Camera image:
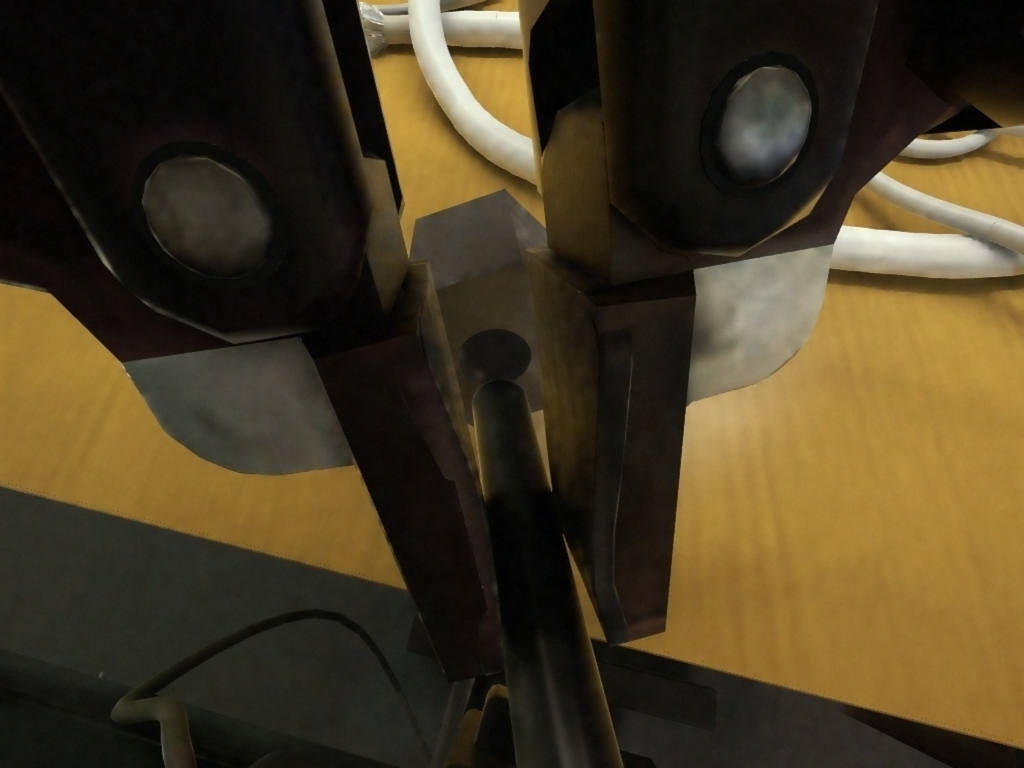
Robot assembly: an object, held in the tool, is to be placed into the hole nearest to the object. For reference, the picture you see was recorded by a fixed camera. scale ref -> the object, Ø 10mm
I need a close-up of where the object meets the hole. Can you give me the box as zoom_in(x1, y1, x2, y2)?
zoom_in(360, 280, 680, 600)
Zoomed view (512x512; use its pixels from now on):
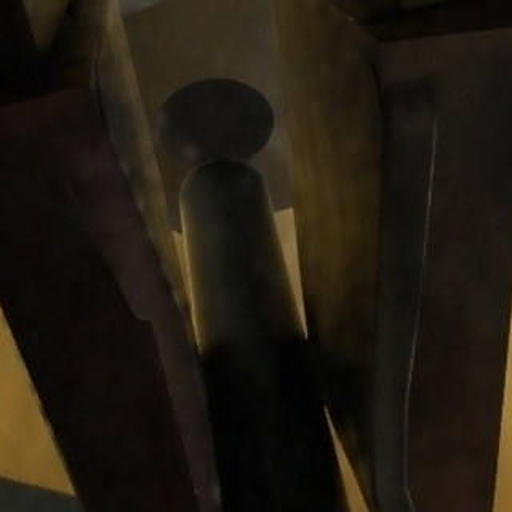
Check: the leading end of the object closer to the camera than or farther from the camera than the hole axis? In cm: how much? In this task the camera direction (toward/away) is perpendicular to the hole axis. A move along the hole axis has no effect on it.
Farther, 0.1 cm
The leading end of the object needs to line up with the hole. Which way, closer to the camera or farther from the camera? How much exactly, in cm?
Closer, 0.1 cm
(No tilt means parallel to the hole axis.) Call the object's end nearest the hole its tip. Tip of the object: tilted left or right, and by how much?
Left by 3°
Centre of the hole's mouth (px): (215, 126)
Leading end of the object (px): (220, 178)
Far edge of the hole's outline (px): (220, 168)
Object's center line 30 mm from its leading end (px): (268, 430)
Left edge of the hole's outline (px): (157, 132)
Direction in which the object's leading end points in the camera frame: [-0.16, -0.68, 0.71]
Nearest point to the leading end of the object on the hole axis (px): (221, 174)
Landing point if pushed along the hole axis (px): (215, 130)
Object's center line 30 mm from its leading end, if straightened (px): (247, 432)
